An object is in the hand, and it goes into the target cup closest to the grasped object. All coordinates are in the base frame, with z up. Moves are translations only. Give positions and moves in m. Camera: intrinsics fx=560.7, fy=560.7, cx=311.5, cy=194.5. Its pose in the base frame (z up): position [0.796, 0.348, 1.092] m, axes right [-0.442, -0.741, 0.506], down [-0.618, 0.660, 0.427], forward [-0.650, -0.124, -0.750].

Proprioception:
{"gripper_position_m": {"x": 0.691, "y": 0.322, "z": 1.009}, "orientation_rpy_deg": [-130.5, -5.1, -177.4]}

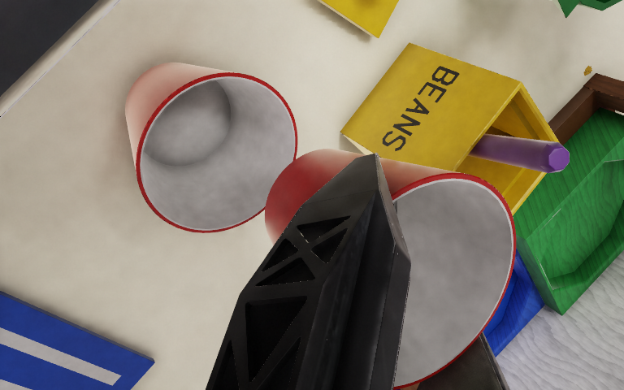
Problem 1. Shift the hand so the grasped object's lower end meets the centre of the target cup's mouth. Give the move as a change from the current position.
{"x": 0.015, "y": 0.011, "z": -0.030}

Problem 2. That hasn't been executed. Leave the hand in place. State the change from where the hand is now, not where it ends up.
{"x": 0.000, "y": 0.000, "z": 0.000}
